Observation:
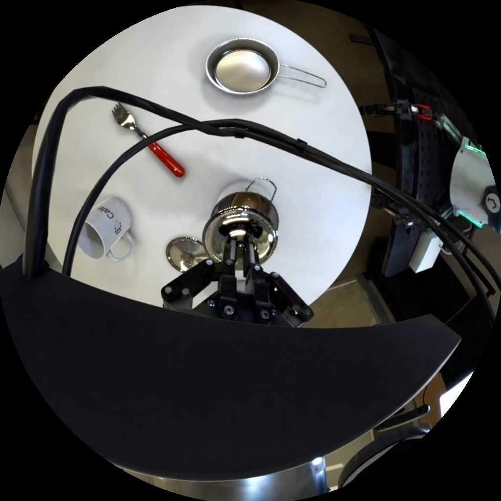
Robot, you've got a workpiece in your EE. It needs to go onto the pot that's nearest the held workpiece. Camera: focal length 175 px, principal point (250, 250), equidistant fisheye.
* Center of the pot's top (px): (244, 224)
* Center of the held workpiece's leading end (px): (239, 241)
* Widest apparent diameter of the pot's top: 69 px
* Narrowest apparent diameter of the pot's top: 61 px
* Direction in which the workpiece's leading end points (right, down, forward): [-0.05, -0.58, 0.81]
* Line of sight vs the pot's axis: 28°
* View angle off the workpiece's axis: 33°

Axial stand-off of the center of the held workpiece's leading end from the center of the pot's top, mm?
Hard to tell from this far: roughly 24 to 49 mm. A closer look would settle it.
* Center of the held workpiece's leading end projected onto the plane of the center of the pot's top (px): (240, 230)
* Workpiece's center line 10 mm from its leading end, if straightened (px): (239, 246)
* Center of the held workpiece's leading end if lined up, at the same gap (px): (245, 235)

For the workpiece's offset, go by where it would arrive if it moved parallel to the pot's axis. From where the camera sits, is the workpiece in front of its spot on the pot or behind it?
behind

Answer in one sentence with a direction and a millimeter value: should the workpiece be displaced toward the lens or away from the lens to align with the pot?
It should be displaced 9 mm toward the lens.
